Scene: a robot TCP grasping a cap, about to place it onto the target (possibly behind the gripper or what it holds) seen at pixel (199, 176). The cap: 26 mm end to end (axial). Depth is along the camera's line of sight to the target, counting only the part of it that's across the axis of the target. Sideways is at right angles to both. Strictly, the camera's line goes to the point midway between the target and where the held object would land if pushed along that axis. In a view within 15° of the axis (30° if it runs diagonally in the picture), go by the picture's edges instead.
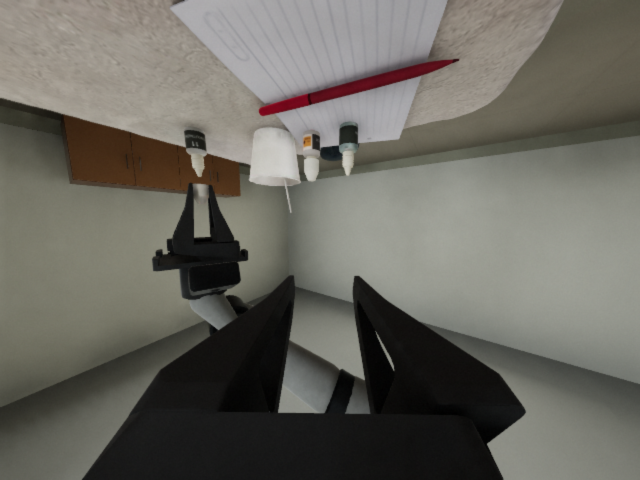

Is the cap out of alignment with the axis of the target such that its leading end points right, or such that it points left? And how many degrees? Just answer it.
Left, 1°
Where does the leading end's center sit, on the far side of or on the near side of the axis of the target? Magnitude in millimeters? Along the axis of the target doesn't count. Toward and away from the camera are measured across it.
Hard to tell from this view: somewhere between 22 mm to the near side and 7 mm to the far side. I'd look again from closer, or from another side.
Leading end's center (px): (199, 184)
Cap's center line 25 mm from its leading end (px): (201, 204)
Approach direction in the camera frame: [0.00, -0.99, -0.12]
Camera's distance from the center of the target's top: 29.8 cm
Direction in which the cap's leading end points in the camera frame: [-0.01, -0.99, -0.15]
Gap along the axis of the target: 10 mm
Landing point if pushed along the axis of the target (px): (199, 176)
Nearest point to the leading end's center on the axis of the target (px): (200, 184)
